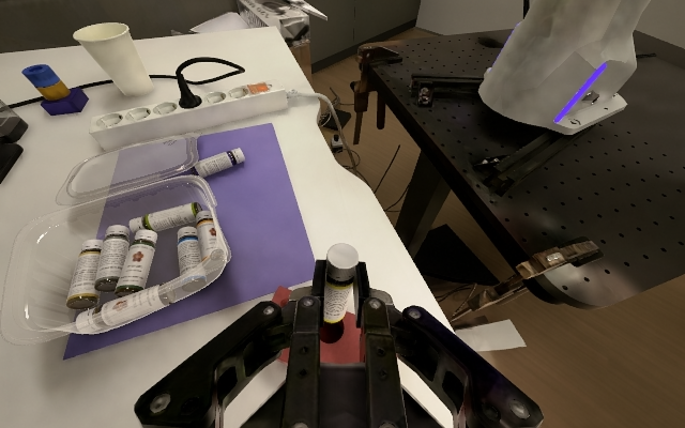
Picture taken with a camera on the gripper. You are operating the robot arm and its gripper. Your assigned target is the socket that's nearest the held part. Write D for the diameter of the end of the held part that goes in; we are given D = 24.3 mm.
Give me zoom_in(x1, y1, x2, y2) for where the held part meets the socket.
zoom_in(270, 230, 390, 350)
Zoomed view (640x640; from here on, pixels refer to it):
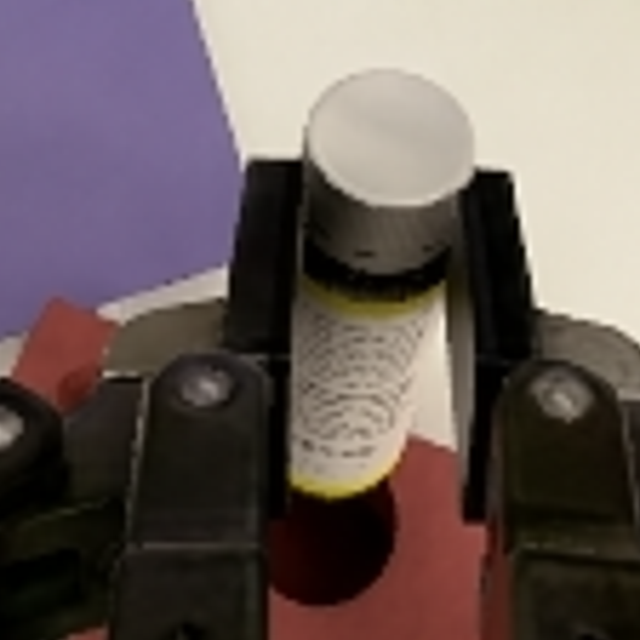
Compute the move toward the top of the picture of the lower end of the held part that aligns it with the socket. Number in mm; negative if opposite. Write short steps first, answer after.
Leading end at (330, 429), socket at (321, 522)
Gap along the axis ≈ 19.9 mm
Pushed straight in, it lands at (332, 463)
Its miss has a component of 59.2 px toward the top of the picture
Scale that way ≈ 6.2 px/mm
Offset = 59.2 / 6.2 = 9.5 mm
Answer: -9.5
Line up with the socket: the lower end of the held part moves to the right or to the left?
Left
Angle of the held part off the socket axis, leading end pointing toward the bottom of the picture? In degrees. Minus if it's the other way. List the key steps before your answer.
Leading end at (330, 429)
50 mm back along its center line: (364, 262)
If it were straight, that would be at (325, 318)
The difference has a component of 58.7 px toward the top of the picture
At about 7.26 px/mm, that's 58.7 / 7.26 = 8.1 mm
Its top leans asin(8.1 / 50) = 9° that way, so its leading end points toward the bottom of the picture
Answer: 9
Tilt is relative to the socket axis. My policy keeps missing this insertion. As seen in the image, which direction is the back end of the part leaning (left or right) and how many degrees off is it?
Right, 6 degrees
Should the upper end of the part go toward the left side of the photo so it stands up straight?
Yes
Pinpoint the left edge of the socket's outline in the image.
(245, 521)
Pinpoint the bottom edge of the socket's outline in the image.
(319, 607)
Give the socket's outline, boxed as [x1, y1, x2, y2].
[246, 443, 397, 606]
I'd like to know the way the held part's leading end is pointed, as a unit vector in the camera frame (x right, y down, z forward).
[-0.12, 0.72, 0.69]
